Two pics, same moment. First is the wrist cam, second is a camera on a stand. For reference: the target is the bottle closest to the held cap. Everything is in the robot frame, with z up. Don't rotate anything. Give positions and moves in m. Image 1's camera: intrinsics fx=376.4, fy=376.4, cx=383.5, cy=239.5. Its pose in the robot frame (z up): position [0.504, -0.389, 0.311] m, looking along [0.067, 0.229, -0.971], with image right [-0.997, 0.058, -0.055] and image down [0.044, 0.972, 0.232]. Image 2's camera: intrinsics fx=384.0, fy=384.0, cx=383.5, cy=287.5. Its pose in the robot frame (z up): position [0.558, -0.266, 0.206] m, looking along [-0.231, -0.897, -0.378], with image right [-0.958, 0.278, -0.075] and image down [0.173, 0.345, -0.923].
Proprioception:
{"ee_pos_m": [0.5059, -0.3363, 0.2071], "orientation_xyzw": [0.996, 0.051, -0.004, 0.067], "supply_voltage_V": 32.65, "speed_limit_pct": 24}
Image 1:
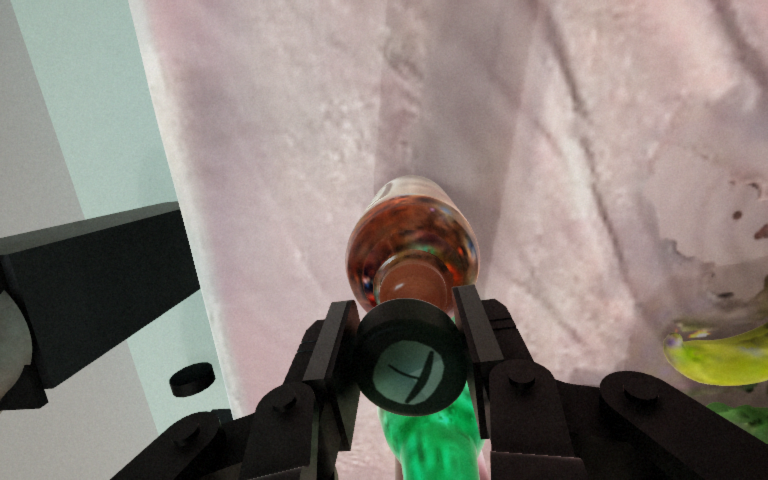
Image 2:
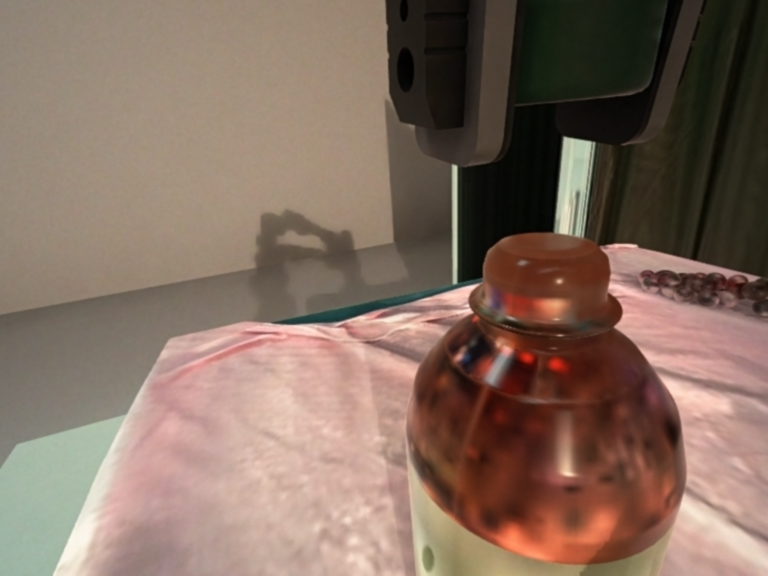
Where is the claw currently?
[0.5059, -0.3363, 0.2071]
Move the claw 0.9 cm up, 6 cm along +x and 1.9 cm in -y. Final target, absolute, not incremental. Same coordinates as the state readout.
[0.5659, -0.3553, 0.2161]
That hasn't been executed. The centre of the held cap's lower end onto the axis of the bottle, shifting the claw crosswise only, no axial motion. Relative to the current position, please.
[-0.0023, -0.0004, 0.0000]
